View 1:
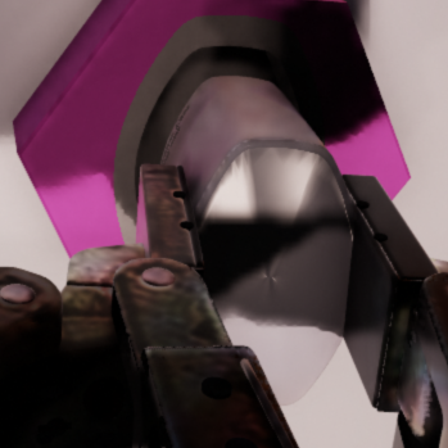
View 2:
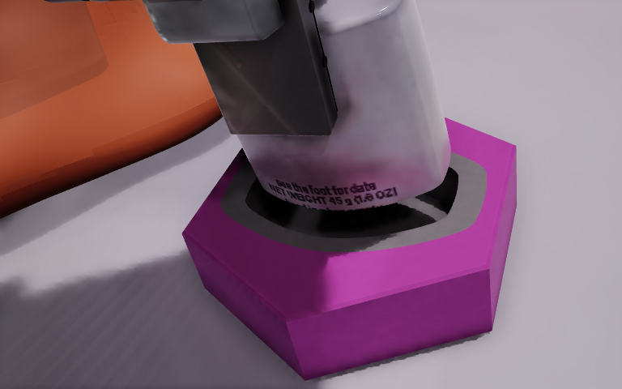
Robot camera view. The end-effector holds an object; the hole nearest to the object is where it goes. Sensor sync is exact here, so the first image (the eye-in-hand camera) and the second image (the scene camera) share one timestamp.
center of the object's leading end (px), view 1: (229,187)
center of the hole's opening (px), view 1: (220,166)
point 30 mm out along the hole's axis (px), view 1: (261,229)
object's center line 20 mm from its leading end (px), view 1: (244,222)
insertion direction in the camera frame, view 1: [-0.10, -0.27, 0.96]
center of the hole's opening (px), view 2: (349,187)
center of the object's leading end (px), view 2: (352,165)
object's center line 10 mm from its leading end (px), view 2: (341,134)
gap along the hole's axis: 7 mm
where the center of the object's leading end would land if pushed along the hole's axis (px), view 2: (356,186)
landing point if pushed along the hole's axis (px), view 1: (221,175)

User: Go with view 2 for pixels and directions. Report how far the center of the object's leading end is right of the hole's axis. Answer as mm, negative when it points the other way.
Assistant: +2

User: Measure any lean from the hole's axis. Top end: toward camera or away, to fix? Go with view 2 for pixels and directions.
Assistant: away

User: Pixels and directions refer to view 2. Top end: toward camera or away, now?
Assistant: toward

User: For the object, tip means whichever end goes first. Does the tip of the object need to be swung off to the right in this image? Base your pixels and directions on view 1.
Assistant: No.

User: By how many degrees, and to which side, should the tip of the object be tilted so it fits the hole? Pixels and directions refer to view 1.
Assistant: 7° to the left

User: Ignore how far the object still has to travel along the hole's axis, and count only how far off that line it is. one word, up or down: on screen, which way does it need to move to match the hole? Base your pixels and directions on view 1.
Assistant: up
